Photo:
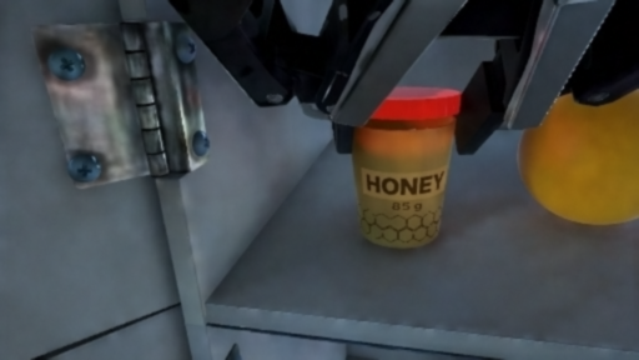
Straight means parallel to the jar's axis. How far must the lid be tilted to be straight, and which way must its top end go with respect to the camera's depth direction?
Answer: 1.7 degrees, top end toward the camera

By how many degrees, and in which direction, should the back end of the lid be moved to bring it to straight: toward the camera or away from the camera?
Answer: 1.7°, toward the camera
